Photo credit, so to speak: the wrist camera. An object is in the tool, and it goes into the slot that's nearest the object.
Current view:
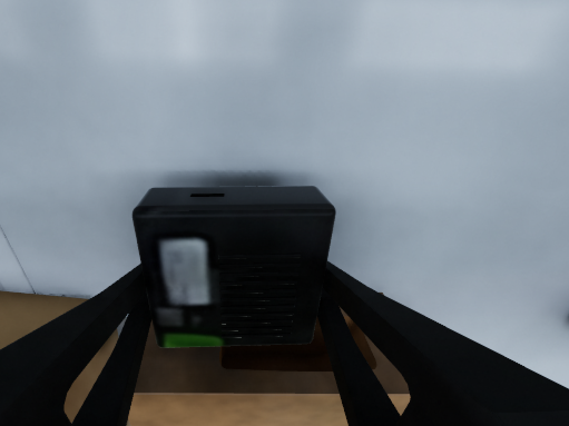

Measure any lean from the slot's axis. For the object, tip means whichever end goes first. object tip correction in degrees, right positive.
-2
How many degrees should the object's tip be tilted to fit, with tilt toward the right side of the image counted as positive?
-2°
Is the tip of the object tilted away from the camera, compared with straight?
No
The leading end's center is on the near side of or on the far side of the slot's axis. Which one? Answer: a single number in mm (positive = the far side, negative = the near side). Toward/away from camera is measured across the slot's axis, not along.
-8.7
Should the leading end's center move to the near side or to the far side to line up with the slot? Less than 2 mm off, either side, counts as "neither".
far side
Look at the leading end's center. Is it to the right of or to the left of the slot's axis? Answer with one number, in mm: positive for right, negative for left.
-29.9
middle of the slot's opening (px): (294, 340)
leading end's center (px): (234, 327)
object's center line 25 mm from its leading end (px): (234, 288)
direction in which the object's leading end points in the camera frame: [0.00, 0.92, 0.40]
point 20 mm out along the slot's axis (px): (299, 316)
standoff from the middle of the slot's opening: 13.5 mm
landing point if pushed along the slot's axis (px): (234, 343)
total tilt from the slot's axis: 5 degrees
